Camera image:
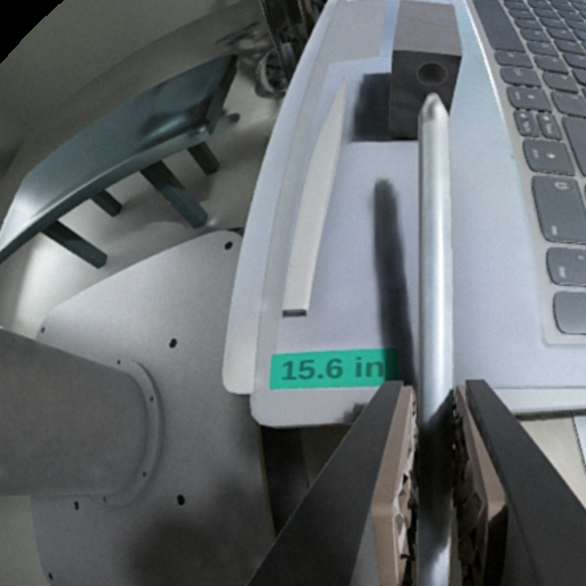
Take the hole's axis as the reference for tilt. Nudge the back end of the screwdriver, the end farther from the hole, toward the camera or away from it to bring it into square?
Toward the camera

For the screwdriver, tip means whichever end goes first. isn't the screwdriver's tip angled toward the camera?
yes

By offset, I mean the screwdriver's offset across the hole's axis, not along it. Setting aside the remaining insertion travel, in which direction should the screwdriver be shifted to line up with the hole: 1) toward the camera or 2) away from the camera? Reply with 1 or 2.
2
